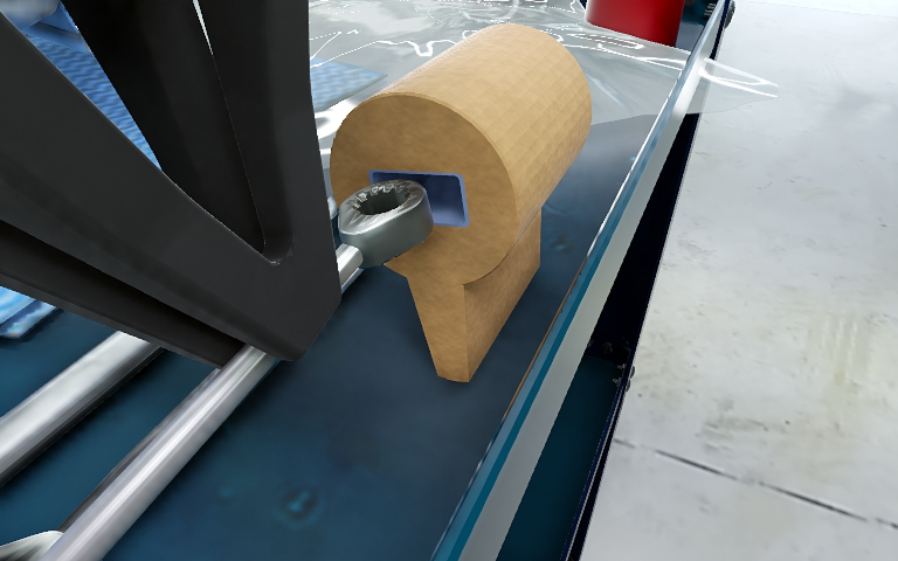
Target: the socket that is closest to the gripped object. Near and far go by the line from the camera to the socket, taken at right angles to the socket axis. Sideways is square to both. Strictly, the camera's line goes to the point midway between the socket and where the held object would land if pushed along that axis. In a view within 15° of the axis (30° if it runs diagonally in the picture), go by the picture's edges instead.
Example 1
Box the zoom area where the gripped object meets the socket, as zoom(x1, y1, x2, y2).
zoom(180, 100, 500, 420)
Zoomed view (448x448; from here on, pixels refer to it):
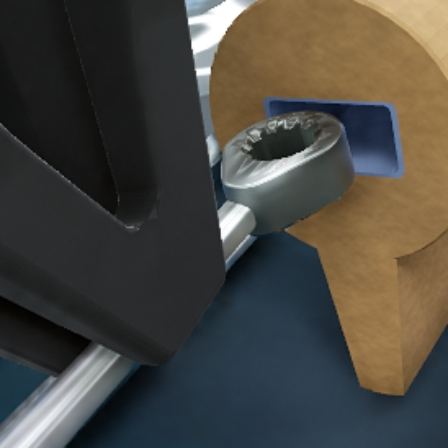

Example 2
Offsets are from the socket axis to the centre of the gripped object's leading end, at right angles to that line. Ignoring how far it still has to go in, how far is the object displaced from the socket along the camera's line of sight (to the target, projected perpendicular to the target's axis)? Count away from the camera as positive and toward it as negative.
+0.7 mm

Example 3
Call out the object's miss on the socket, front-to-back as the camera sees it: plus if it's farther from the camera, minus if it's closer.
+0.7 mm

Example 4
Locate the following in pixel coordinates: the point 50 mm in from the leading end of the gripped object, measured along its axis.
(101,374)

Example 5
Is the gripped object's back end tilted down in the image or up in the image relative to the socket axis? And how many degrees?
down, 3 degrees

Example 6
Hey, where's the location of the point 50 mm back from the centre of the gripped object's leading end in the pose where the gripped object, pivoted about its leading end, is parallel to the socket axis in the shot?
(86,347)

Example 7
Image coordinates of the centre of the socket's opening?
(332,137)

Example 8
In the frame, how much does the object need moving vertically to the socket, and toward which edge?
1.9 mm, toward the bottom edge

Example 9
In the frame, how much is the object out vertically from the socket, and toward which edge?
1.9 mm, toward the top edge

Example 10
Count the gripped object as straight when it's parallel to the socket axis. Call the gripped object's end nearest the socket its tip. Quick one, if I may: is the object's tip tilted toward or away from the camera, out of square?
Toward

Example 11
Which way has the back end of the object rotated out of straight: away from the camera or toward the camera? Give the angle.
Away from the camera, 2°

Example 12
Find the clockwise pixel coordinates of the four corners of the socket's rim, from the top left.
(267,100), (389,105), (399,175), (281,165)

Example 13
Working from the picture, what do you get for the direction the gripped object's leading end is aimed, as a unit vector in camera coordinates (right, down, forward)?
[0.40, -0.59, 0.70]

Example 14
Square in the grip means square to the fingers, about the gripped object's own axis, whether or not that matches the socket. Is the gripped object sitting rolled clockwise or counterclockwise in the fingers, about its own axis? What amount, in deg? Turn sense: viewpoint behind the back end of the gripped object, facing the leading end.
clockwise, 8 degrees

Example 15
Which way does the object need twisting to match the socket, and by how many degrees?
Clockwise, 2°

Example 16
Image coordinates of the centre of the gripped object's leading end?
(317,133)

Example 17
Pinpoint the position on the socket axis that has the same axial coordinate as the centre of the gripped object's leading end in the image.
(329,141)

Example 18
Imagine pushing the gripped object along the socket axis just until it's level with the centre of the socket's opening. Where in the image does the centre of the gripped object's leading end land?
(321,130)
